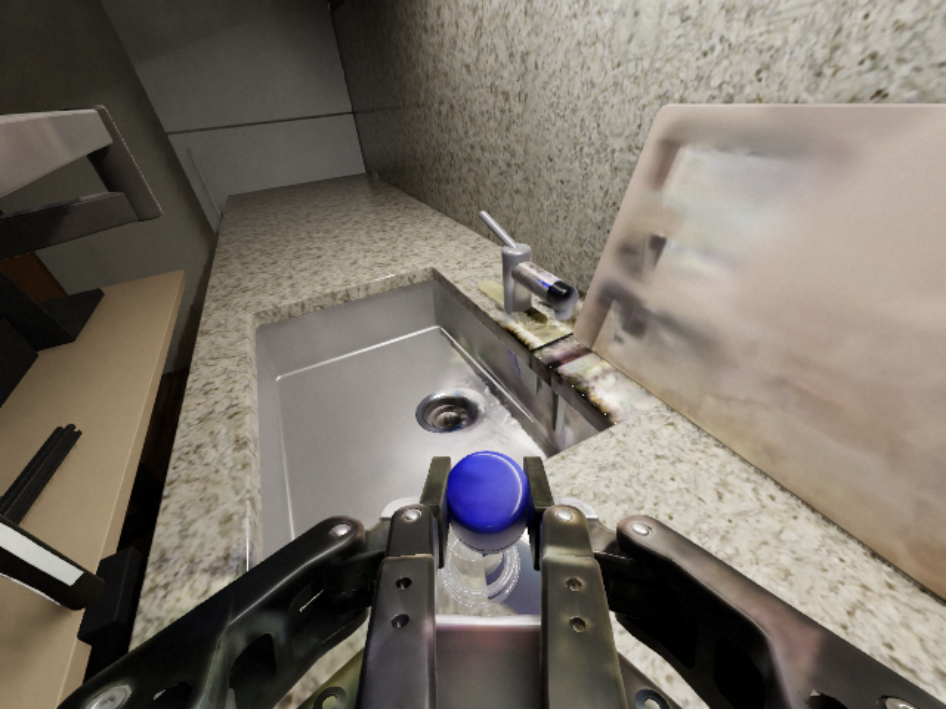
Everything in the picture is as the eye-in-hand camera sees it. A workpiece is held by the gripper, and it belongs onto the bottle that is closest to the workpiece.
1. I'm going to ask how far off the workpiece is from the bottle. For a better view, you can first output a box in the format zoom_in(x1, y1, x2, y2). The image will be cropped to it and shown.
zoom_in(420, 430, 600, 610)
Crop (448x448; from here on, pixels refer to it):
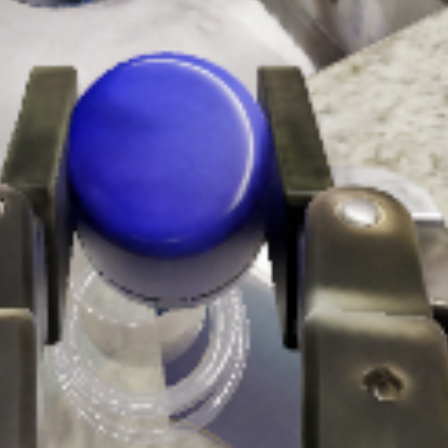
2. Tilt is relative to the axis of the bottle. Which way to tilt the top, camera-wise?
Away from the camera.
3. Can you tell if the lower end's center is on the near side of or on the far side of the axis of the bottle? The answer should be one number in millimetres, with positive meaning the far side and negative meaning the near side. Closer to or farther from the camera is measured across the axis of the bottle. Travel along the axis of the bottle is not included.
2
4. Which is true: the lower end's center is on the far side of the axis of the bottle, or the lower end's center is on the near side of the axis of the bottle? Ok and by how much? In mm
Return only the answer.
far side, 2 mm
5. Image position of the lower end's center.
(171, 205)
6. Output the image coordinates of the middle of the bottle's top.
(136, 251)
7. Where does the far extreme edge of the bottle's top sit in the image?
(128, 180)
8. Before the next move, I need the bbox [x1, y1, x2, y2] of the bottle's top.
[57, 179, 214, 333]
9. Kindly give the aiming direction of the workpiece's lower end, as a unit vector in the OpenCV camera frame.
[0.07, 0.70, 0.71]
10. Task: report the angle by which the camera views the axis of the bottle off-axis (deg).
29°
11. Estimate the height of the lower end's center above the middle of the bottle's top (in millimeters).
9 mm
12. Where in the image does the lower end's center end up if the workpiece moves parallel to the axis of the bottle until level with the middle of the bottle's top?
(174, 234)
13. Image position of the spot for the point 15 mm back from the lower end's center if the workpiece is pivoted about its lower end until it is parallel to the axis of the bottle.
(165, 148)
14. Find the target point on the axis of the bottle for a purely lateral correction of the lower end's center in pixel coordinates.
(131, 221)
